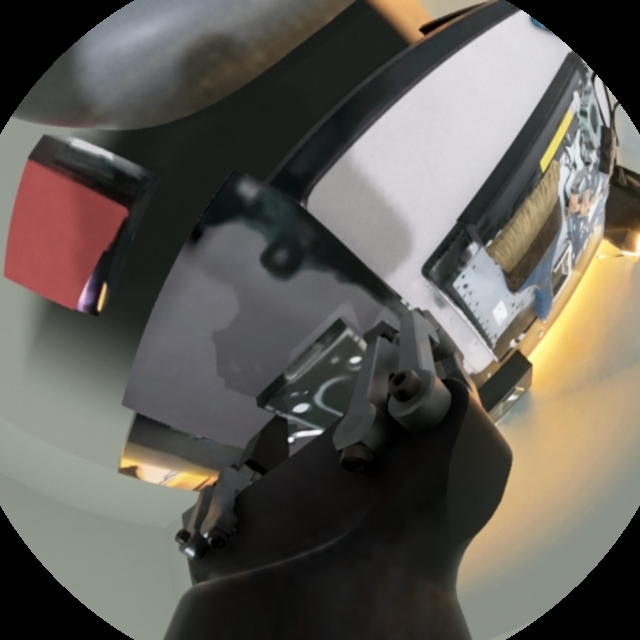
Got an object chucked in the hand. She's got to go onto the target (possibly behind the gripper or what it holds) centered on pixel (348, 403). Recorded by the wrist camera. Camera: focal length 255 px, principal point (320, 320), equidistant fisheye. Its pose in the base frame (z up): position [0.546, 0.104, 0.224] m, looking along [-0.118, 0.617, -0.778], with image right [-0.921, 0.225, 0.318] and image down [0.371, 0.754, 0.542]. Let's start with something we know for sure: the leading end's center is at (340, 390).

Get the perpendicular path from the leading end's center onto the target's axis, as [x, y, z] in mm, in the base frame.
[-4.5, 31.2, 0.0]

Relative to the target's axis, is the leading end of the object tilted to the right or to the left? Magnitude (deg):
left, 2 deg

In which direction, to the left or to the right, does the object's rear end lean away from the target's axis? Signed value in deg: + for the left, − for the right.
-2

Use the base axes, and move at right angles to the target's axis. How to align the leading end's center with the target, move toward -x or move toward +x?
-x

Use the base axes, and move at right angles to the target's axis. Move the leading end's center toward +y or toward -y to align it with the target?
+y

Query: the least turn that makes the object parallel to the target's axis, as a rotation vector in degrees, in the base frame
[-5, 2, 0]

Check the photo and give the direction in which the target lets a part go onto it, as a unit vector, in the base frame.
[0.00, 0.00, -1.00]

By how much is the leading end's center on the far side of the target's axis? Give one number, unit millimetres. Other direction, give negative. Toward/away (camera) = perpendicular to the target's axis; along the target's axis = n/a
-31

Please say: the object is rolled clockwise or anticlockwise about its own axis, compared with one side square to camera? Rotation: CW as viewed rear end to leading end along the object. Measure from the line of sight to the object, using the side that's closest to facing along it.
anticlockwise

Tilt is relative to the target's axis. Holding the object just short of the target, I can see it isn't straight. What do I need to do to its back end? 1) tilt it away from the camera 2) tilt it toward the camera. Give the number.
1

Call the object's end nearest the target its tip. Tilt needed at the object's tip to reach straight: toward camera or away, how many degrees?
Toward, 5°

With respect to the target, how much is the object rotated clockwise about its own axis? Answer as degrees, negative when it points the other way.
+2
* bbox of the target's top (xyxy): [151, 235, 458, 467]
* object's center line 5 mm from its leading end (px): (343, 394)
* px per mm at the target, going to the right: 1.2
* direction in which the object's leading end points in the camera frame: [-0.33, -0.46, 0.83]
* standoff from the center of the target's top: 7 mm
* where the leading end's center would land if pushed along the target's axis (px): (337, 383)
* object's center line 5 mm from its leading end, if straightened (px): (343, 395)
